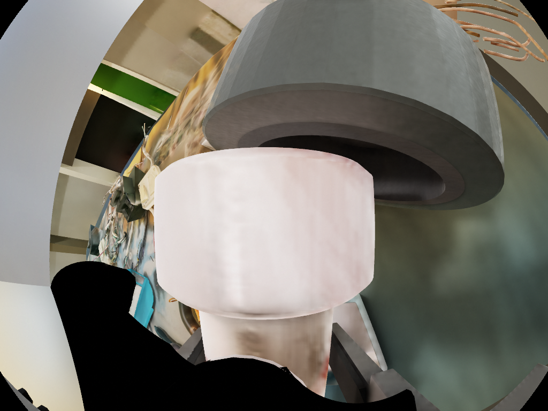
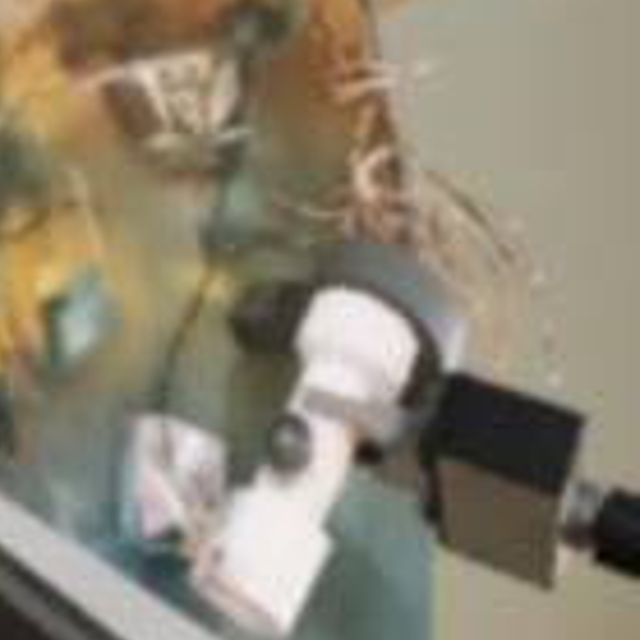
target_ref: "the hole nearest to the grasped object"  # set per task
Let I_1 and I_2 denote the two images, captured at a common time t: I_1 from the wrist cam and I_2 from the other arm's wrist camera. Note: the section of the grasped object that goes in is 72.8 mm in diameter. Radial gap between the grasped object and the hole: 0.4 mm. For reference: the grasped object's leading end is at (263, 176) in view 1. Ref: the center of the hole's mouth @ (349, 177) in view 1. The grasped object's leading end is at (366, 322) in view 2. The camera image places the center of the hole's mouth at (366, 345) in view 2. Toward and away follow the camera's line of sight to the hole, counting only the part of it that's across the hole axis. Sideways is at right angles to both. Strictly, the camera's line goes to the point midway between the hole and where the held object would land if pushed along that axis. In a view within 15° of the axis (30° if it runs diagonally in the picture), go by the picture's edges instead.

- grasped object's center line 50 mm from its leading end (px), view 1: (266, 314)
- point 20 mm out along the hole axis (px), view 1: (338, 228)
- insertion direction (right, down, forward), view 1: [0.23, -0.97, 0.05]
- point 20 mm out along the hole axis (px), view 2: (354, 368)
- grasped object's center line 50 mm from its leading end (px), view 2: (336, 394)
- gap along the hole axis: 9 mm
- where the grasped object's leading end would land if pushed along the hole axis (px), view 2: (371, 312)
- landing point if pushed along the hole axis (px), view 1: (269, 154)

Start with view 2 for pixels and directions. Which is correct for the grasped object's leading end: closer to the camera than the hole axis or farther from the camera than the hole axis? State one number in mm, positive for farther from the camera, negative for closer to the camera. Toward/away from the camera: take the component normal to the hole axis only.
-31

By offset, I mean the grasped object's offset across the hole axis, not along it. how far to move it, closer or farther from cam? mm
farther, 31 mm

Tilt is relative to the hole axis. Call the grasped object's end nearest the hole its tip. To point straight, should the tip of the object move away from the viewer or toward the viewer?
away

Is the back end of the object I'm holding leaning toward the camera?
No.

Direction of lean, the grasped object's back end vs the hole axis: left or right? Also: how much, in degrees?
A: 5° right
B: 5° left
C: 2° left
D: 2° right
A

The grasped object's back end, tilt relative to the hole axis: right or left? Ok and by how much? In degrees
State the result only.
right, 5°
